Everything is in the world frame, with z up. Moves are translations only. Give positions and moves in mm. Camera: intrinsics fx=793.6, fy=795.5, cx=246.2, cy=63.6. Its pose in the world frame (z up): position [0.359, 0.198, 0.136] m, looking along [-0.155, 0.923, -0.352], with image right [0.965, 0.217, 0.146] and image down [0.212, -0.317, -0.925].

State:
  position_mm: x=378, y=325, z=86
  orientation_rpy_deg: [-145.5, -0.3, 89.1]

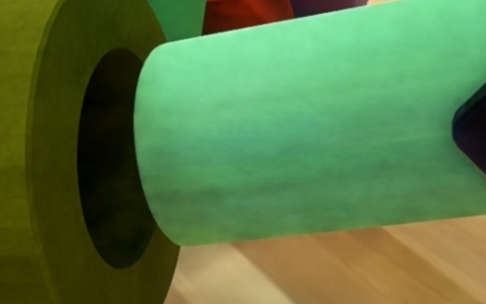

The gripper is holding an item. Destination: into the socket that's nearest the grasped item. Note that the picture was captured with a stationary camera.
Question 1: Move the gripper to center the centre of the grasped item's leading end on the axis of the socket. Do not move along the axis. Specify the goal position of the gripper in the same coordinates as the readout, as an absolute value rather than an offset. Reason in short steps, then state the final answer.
Now at x=378, y=325, z=86
Move by x=0, y=-3, z=-1
x: 378 + 0 = 378
y: 325 - 3 = 322
z: 86 - 1 = 85
=> x=378, y=322, z=85
